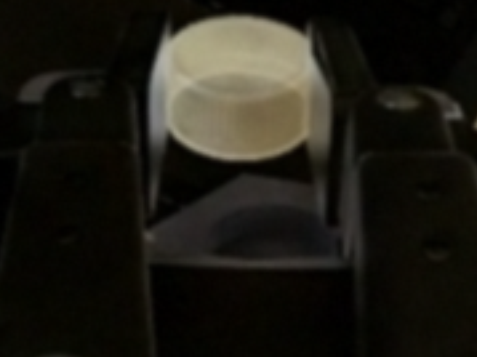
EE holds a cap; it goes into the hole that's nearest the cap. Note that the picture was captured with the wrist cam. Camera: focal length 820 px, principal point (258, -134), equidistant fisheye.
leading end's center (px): (239, 112)
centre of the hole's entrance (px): (268, 250)
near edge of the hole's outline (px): (273, 302)
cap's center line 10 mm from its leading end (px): (241, 66)
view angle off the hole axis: 44 degrees
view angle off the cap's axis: 53 degrees
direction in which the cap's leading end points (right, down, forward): [-0.04, 0.94, 0.34]
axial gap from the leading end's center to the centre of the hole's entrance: 35 mm
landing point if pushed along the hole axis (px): (250, 248)
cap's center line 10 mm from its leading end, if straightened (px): (235, 66)
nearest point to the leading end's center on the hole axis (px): (260, 113)
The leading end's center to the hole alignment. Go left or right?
right
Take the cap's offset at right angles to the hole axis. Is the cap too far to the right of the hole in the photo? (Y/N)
N
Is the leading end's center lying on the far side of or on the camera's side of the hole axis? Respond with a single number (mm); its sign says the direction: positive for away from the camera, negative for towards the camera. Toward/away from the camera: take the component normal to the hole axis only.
1
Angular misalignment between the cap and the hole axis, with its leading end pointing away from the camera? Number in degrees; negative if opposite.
1
